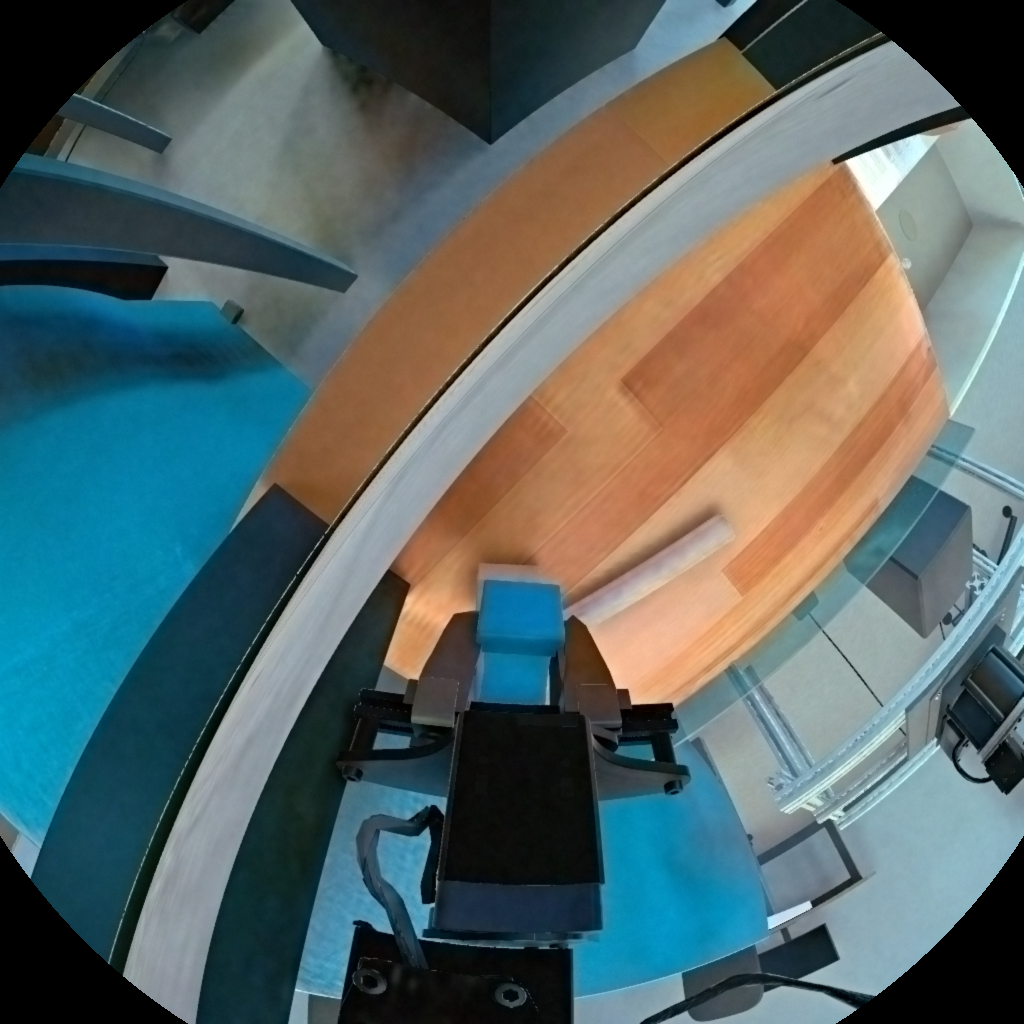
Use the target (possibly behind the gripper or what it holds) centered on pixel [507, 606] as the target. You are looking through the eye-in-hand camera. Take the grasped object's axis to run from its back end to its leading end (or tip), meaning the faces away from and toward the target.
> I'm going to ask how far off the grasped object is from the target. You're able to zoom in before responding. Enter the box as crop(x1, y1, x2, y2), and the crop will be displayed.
crop(440, 560, 610, 730)
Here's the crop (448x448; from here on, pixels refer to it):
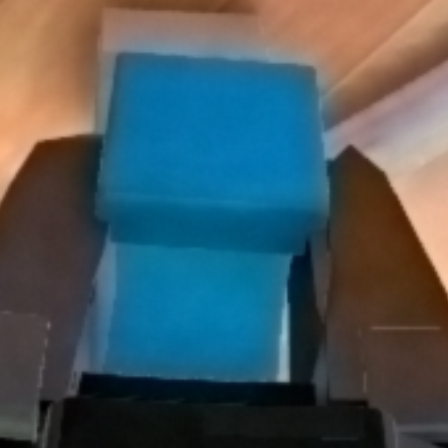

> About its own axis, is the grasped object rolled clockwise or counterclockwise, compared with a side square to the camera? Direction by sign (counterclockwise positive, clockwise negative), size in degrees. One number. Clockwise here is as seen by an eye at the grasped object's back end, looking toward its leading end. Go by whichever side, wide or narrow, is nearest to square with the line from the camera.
-4

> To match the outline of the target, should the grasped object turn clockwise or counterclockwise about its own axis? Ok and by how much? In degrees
0 degrees

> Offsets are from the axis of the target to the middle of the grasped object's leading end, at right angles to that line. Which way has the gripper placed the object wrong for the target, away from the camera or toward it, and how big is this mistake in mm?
Toward the camera, 2 mm.

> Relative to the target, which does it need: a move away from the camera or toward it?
away

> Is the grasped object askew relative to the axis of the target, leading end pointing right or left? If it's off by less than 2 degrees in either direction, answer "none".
right

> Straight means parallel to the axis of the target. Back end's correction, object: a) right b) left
a

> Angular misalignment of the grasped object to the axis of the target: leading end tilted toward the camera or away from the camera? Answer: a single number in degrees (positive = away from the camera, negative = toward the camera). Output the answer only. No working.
-5
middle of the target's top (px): [178, 122]
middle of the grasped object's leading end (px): [199, 199]
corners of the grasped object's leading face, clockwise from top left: [116, 44], [317, 59], [266, 319], [104, 307]
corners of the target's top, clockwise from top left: [98, 49], [269, 54], [251, 187], [93, 185]
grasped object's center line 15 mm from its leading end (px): [197, 269]
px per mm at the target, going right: 5.6
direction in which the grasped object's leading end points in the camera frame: [0.03, -0.48, 0.88]
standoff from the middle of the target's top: 23 mm
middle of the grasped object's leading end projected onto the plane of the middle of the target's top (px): [190, 114]
